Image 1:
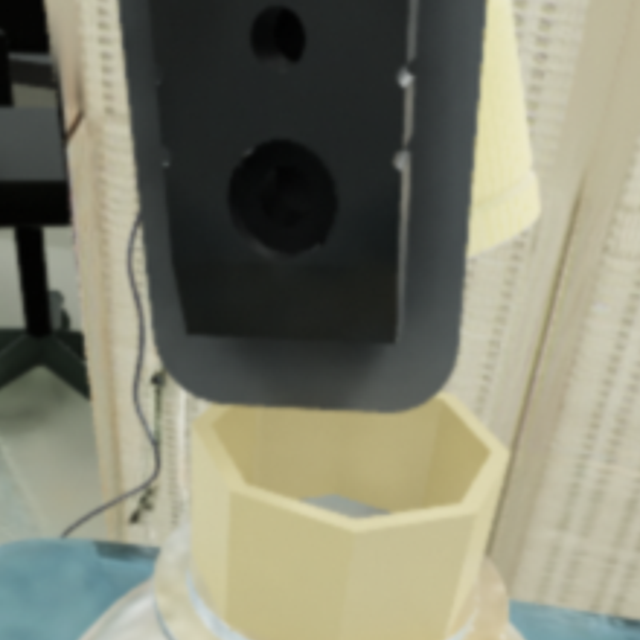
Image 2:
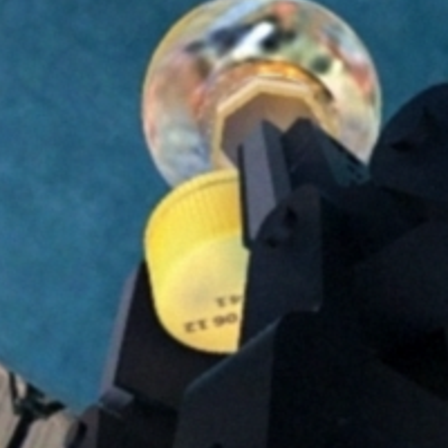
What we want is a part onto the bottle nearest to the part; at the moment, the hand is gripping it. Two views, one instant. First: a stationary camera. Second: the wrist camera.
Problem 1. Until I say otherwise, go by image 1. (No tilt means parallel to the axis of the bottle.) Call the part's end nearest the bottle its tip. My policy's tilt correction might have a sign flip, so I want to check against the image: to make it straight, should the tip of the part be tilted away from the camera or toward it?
The tip should be tilted away from the camera.
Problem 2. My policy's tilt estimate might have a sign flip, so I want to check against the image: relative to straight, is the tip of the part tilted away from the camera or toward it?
The tip is tilted toward the camera.
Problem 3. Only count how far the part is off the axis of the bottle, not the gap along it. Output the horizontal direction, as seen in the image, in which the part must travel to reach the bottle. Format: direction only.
right
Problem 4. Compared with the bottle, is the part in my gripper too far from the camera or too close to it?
It's too far from the camera.
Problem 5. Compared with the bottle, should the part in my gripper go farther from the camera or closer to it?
It should go closer to the camera.
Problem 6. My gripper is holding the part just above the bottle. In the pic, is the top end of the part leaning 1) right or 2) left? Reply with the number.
2
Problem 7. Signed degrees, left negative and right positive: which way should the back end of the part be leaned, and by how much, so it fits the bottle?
+21°
